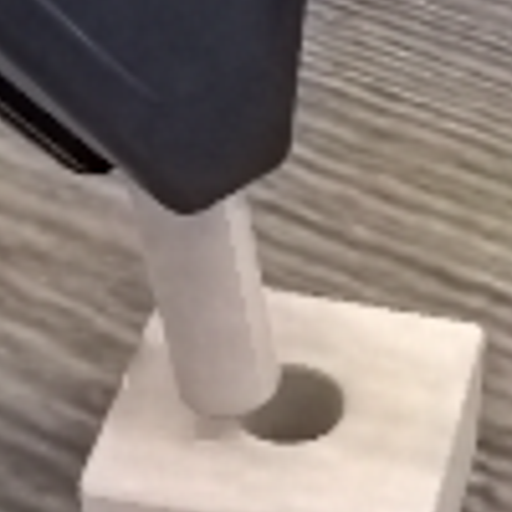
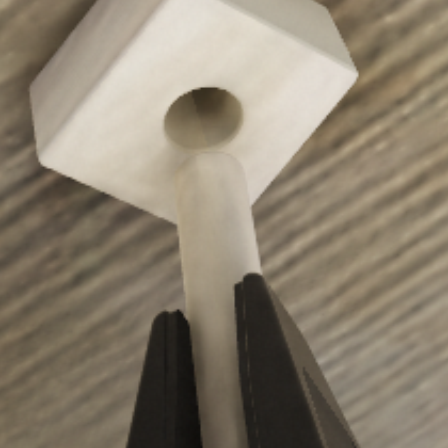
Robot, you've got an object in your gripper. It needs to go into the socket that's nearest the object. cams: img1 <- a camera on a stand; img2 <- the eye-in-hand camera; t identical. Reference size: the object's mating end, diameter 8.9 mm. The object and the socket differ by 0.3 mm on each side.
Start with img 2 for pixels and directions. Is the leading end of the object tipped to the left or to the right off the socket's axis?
right
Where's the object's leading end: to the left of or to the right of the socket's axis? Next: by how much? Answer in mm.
left, 1.3 mm
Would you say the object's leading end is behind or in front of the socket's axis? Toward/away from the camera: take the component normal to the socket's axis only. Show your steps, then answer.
Img 2: leading end at (208, 175), socket at (203, 122)
Img 1: leading end at (229, 387), socket at (287, 400)
Let g be the gap along the axis, d the offset away from img 2's camera, and s the offset to the right in img 2
s ≈ -1.3 mm
In img 2 it looks 6.1 mm out along the axis: 0.64 g + 0.77 d = 6.1
In img 1 it looks 1.3 mm out along the axis: 0.73 g - 0.39 d - 0.56 s = 1.3
Solving: g = 3.5 mm, d = 5.0 mm
Final answer: behind
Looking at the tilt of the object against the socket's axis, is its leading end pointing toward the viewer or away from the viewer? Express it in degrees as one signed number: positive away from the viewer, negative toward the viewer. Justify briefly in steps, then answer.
If it were straight, the object would be seen about 42° from end-on
It's seen about 47° from end-on
Its rear end leans 47 - 42 = 5° away from the viewer, so its leading end points toward the viewer
Final answer: -5
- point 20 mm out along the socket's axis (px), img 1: (281, 215)
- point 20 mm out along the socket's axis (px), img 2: (238, 236)
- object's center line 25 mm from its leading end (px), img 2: (235, 348)
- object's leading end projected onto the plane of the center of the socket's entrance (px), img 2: (203, 156)
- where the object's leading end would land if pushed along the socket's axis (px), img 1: (231, 416)
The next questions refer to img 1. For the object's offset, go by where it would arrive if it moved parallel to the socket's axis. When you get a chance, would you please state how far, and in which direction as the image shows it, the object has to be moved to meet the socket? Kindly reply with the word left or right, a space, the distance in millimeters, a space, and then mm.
right 5.0 mm
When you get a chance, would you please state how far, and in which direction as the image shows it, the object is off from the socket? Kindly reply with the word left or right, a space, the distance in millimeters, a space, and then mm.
left 5.0 mm
